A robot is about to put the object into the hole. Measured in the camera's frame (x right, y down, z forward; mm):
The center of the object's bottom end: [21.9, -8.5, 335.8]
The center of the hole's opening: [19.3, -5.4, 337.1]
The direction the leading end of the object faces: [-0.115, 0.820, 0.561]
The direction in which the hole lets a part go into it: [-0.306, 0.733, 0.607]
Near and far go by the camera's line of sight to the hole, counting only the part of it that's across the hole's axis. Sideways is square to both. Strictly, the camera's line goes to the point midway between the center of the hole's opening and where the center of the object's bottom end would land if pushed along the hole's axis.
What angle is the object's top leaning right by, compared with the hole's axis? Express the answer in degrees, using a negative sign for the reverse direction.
-12
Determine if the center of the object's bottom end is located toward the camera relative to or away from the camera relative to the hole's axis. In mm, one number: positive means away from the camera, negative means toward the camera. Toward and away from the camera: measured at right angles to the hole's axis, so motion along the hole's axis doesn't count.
1.4
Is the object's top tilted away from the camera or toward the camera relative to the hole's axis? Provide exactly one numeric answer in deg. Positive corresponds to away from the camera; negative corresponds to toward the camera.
2
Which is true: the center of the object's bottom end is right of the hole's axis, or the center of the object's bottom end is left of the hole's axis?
right
